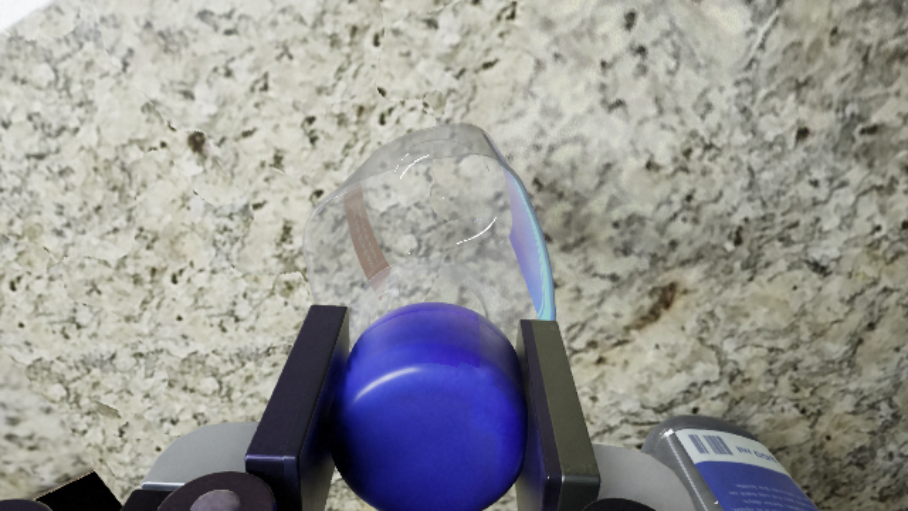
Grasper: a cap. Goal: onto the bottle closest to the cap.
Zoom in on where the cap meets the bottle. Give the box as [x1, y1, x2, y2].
[250, 151, 610, 511]
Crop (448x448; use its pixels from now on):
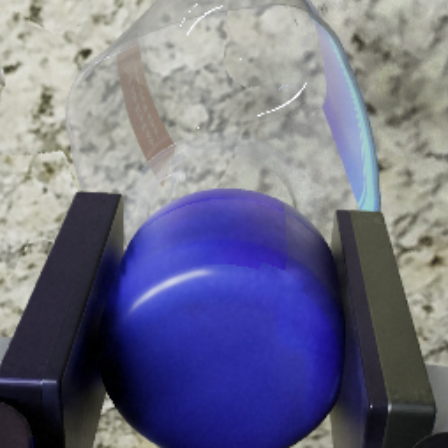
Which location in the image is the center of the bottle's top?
(220, 232)
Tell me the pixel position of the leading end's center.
(228, 287)
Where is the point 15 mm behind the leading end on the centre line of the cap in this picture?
(223, 353)
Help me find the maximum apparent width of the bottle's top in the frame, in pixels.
182 px
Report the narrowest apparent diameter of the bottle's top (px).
165 px
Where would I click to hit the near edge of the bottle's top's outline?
(226, 145)
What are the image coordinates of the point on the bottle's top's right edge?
(312, 239)
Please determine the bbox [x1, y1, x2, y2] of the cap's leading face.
[119, 187, 337, 377]
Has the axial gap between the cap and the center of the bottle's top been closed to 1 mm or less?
No
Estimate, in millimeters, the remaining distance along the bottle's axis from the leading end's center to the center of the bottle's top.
18 mm
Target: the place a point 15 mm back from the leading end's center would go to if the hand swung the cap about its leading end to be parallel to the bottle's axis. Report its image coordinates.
(225, 349)
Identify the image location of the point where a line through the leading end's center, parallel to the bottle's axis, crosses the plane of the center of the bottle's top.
(232, 232)
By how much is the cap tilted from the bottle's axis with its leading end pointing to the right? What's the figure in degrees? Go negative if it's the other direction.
0.6
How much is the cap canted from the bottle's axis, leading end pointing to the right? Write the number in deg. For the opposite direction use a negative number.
0.6
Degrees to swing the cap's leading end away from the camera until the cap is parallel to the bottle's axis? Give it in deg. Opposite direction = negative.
2.2
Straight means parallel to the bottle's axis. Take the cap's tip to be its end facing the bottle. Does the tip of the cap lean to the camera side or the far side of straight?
It leans to the camera side, by 2.2°.
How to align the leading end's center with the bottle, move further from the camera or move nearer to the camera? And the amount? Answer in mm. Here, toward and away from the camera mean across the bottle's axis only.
0 mm
